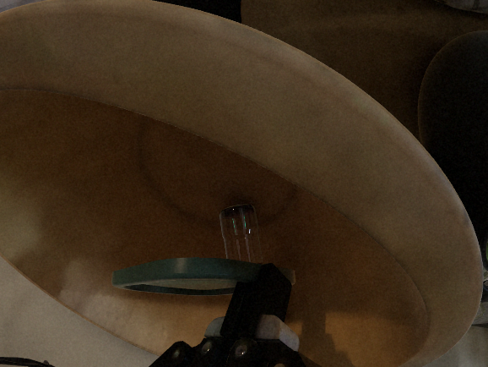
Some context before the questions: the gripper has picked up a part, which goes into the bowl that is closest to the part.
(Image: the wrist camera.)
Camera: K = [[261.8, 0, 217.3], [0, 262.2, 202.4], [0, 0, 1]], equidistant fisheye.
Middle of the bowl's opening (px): (179, 247)
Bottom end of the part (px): (202, 276)
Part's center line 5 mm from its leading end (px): (202, 285)
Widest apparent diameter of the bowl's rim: 362 px
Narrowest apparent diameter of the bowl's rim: 223 px
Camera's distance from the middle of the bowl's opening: 18.2 cm
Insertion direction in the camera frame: [0.28, -0.71, 0.64]
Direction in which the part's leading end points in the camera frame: [-0.02, -0.91, 0.41]
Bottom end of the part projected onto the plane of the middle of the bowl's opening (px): (213, 247)
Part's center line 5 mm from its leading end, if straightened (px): (199, 283)

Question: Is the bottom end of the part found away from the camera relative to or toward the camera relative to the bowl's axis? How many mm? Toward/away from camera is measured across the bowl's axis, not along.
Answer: 18 mm toward

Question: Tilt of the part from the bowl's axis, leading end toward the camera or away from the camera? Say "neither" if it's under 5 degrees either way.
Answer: Toward

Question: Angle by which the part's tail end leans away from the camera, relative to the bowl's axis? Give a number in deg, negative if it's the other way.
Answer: 14
